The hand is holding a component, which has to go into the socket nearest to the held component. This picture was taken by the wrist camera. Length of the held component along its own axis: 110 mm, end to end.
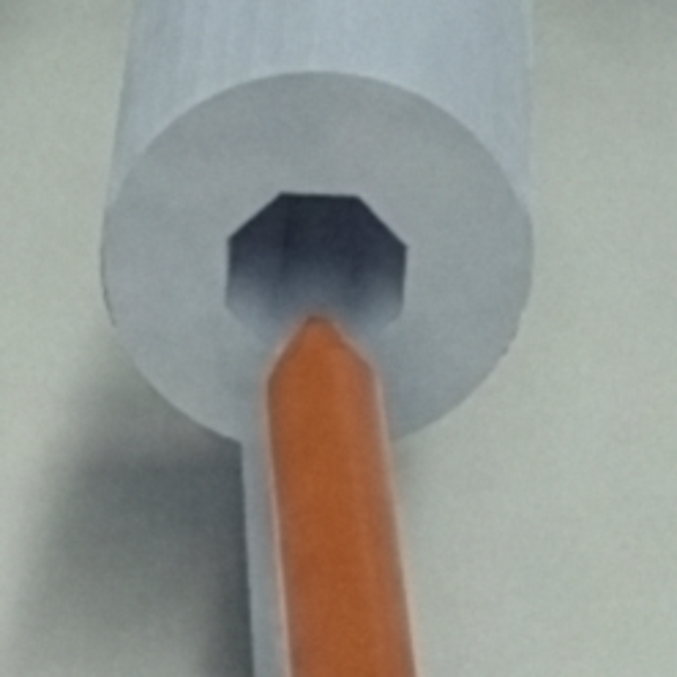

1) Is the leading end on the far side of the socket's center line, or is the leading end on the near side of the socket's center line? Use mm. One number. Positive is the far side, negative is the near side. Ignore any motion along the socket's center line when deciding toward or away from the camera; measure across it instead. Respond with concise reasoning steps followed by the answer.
Leading end at (315,334), socket at (315,276)
Gap along the axis ≈ 10.7 mm
Pushed straight in, it lands at (323,224)
Its miss has a component of 52.7 px to the near side
Scale that way ≈ 14.48 px/mm
Offset = 52.7 / 14.48 = 3.6 mm
Answer: -3.6
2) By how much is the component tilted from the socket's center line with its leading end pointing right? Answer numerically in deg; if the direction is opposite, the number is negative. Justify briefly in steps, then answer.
Leading end at (315,334)
20 mm back along its center line: (338,558)
If it were straight, that would be at (300,564)
The difference has a component of 37.9 px right
At about 18.05 px/mm, that's 37.9 / 18.05 = 2.1 mm
Its tail end leans asin(2.1 / 20) = 6° that way, so its leading end points left
Answer: -6
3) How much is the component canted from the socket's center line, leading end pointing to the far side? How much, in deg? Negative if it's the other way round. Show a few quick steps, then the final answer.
If it were straight, the component would be seen about 36° from end-on
It's seen about 35° from end-on
Its tail end leans 36 - 35 = 1° to the near side, so its leading end points to the far side
Answer: +1
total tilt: 6 degrees
